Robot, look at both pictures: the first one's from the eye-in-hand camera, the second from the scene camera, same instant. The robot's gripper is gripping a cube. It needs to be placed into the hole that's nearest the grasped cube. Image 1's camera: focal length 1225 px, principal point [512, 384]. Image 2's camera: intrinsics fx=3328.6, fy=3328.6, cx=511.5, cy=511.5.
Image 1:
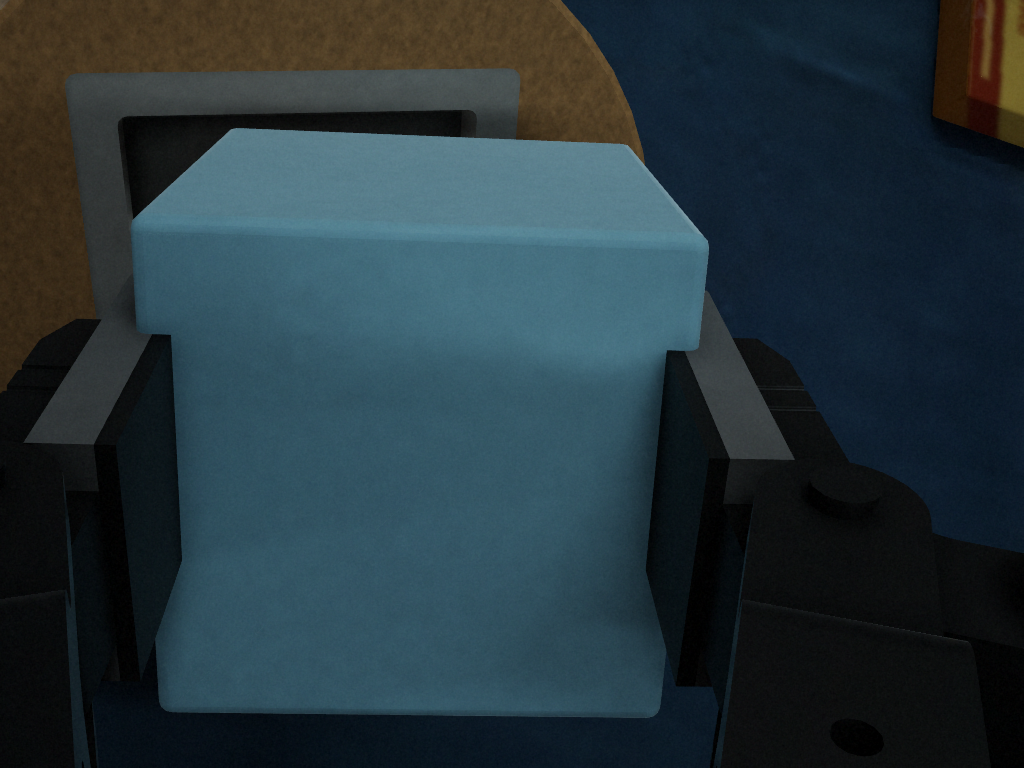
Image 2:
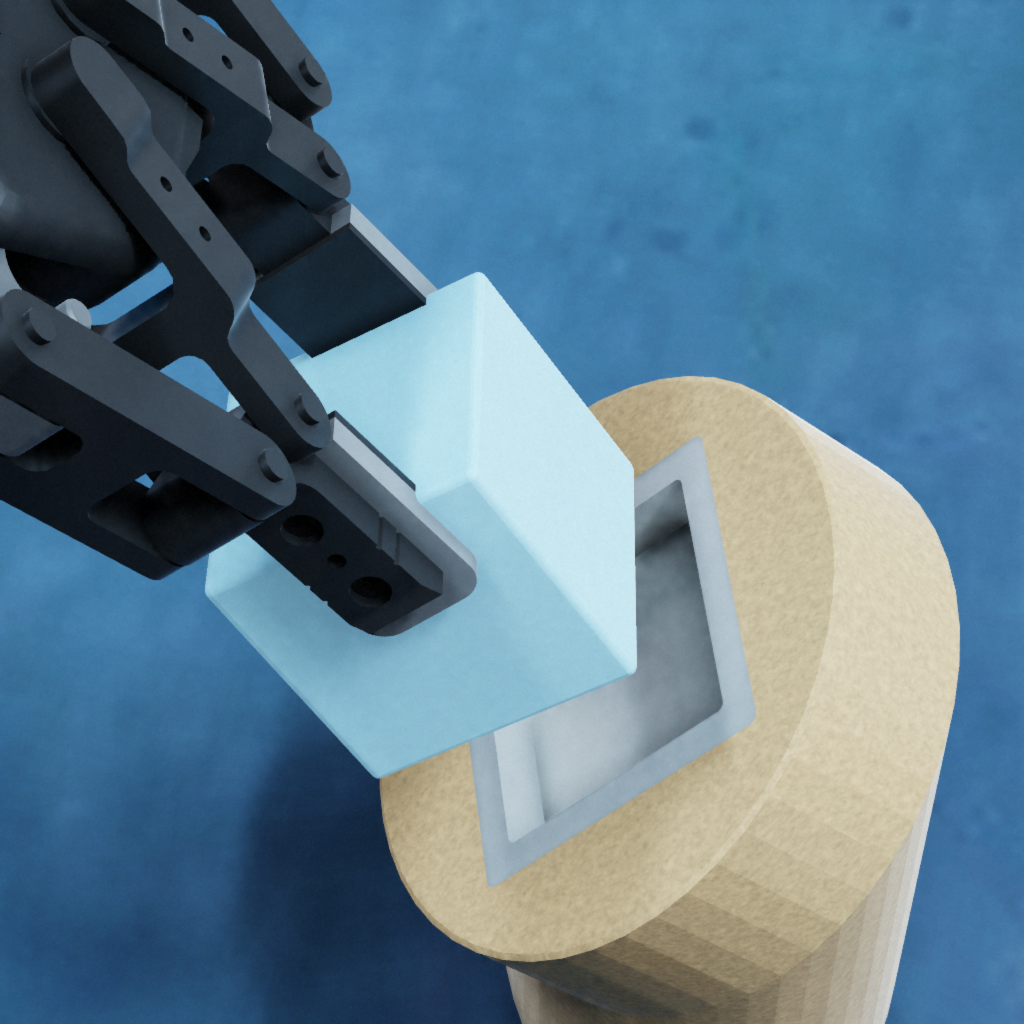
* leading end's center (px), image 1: [426, 327]
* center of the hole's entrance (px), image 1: [306, 270]
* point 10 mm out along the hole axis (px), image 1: [313, 302]
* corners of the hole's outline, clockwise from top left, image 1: [116, 116], [477, 109], [461, 395], [150, 417]
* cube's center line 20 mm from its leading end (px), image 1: [423, 380]
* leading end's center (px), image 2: [508, 622]
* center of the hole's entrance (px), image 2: [595, 659]
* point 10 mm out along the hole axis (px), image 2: [556, 639]
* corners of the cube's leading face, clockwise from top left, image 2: [388, 574], [636, 465], [639, 675], [375, 784]
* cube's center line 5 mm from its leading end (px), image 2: [492, 603]
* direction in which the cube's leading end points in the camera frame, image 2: [0.52, 0.64, 0.57]
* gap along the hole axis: 33.2 mm
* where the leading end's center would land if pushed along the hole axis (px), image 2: [641, 693]
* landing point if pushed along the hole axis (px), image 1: [389, 215]
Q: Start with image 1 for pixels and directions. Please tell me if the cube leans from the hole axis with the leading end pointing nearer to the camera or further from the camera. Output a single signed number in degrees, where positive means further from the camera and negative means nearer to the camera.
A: +16
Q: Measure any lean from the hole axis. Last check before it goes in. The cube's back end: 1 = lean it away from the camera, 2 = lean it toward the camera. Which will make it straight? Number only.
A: 1
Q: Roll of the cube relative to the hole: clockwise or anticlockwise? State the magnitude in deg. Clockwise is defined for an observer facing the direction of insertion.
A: 1 degree clockwise
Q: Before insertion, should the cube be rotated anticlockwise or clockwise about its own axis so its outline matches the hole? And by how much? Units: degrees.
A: 1 degree anticlockwise
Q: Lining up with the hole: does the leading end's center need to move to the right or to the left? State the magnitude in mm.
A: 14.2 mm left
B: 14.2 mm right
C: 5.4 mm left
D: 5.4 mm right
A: A
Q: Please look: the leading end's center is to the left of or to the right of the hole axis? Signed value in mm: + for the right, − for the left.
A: +14.2
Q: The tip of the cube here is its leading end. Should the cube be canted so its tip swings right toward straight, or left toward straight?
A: Left
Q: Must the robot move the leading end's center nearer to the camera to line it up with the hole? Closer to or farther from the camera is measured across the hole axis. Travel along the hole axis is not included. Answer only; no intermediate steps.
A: no
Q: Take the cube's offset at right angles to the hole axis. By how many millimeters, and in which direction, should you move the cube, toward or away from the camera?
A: 5.8 mm away from the camera
